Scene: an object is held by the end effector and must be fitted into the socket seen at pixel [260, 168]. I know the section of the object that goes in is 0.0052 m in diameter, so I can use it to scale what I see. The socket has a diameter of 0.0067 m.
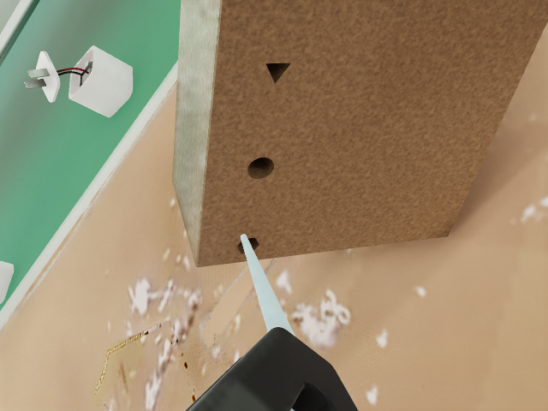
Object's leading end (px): (243, 236)
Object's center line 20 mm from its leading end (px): (268, 301)
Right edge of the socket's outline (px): (273, 163)
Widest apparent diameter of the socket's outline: 28 px
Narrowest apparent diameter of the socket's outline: 20 px
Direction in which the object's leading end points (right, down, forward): [-0.30, -0.65, 0.70]
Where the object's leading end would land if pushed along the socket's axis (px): (228, 195)
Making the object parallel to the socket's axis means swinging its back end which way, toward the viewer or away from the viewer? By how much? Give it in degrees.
Away, 1°
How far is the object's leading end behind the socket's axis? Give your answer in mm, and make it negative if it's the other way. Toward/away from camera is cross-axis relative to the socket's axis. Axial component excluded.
4.5
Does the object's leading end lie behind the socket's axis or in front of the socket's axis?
Behind
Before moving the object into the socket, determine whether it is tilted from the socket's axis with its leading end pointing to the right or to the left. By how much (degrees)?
Left, 1°
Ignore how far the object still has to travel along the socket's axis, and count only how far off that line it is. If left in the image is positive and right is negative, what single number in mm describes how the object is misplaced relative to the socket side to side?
+9.9 mm
